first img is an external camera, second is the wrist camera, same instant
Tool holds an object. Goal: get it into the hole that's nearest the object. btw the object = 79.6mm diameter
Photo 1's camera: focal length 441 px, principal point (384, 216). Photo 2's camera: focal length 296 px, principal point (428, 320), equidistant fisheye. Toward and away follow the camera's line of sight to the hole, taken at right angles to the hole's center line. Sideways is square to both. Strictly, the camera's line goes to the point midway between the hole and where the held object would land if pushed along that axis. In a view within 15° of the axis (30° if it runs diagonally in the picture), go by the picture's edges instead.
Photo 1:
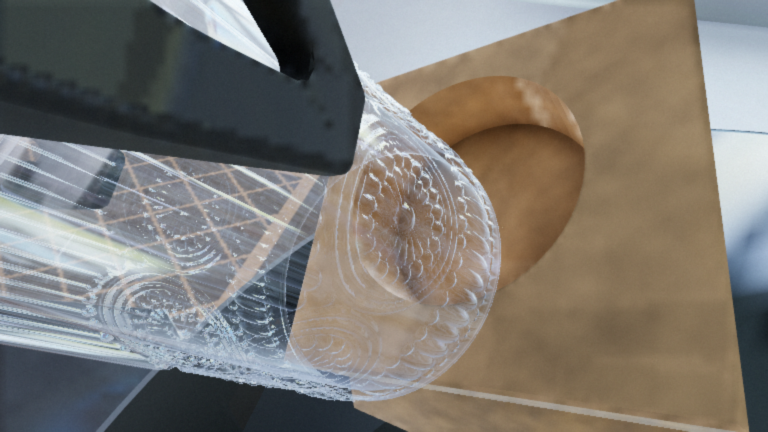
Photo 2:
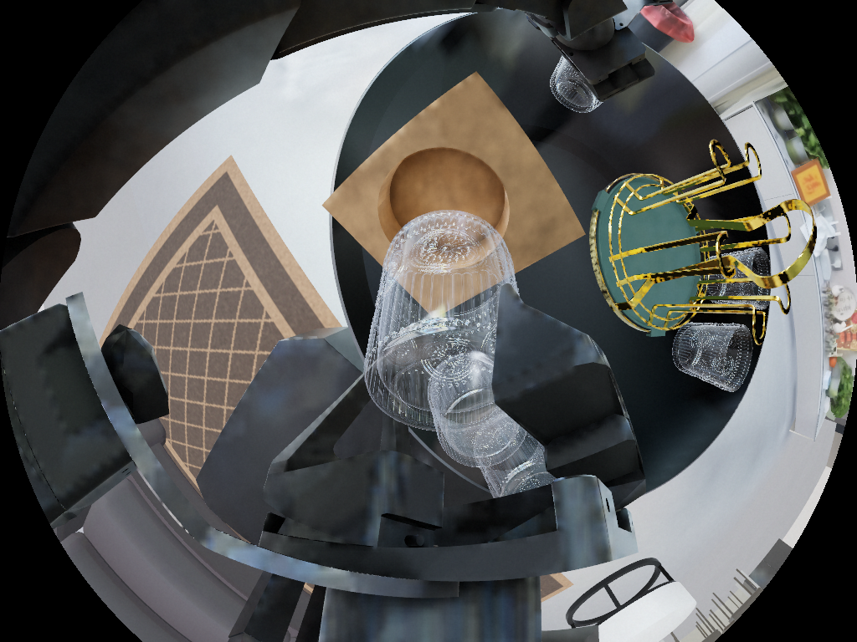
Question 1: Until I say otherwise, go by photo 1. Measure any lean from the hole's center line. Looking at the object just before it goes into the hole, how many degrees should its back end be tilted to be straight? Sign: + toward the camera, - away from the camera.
-5.0°
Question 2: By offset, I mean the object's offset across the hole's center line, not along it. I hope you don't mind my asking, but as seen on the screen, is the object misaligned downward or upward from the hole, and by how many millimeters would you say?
Downward, 34.3 mm
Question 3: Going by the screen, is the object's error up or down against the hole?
The error is down on the screen.
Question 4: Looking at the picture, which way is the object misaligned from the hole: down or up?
Down
